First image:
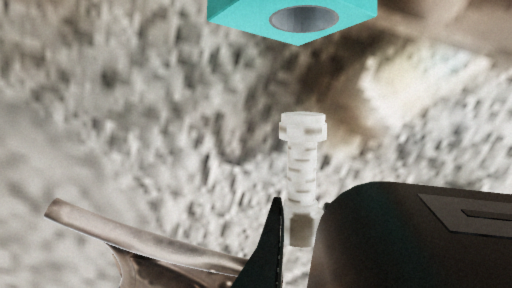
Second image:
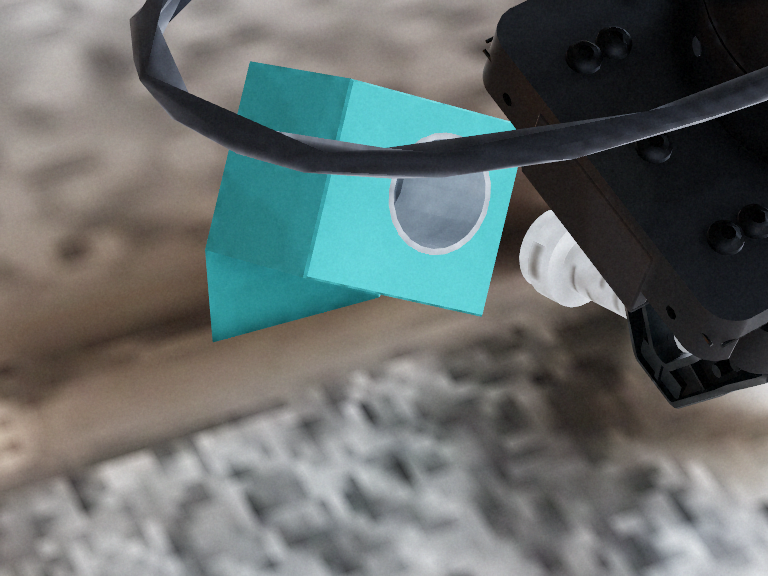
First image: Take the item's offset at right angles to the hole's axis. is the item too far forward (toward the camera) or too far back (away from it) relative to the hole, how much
too far back, 7.9 mm
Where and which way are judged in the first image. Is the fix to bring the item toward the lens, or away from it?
Toward the lens, 7.9 mm.
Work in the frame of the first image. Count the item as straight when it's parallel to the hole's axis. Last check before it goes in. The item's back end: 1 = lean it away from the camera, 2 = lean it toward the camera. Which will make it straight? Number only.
2
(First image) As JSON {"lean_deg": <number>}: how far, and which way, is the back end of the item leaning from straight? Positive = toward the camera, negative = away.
{"lean_deg": -13}
